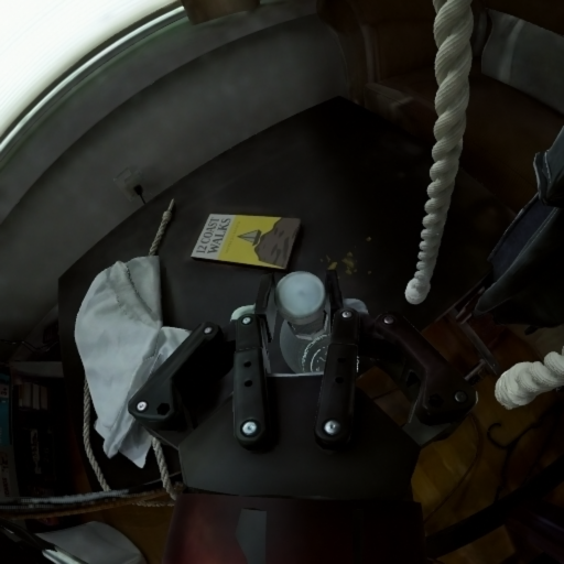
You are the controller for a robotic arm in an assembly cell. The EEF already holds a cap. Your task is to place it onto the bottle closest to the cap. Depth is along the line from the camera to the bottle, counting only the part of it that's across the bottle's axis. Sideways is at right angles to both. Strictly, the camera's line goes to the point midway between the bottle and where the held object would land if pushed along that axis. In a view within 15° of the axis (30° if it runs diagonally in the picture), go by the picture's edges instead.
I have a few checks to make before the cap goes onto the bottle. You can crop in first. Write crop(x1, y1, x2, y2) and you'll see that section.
crop(240, 250, 360, 370)
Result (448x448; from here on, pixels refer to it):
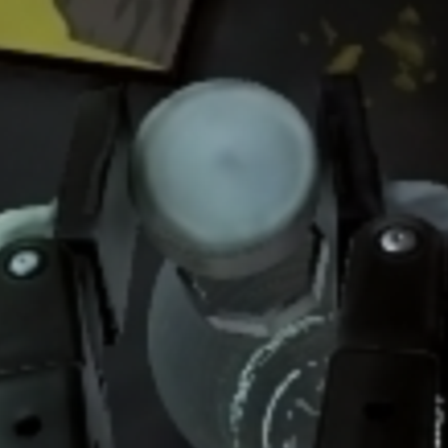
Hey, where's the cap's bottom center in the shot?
(227, 191)
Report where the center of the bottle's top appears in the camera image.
(249, 252)
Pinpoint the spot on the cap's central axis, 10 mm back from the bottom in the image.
(221, 166)
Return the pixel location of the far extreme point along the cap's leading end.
(190, 118)
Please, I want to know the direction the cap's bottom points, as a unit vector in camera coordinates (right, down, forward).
[0.16, 0.44, 0.89]
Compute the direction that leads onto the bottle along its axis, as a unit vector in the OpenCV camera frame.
[0.25, 0.43, 0.87]
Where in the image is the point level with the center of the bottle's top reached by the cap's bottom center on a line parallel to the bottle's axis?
(231, 198)
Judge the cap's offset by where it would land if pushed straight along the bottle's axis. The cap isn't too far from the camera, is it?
Yes, it is.
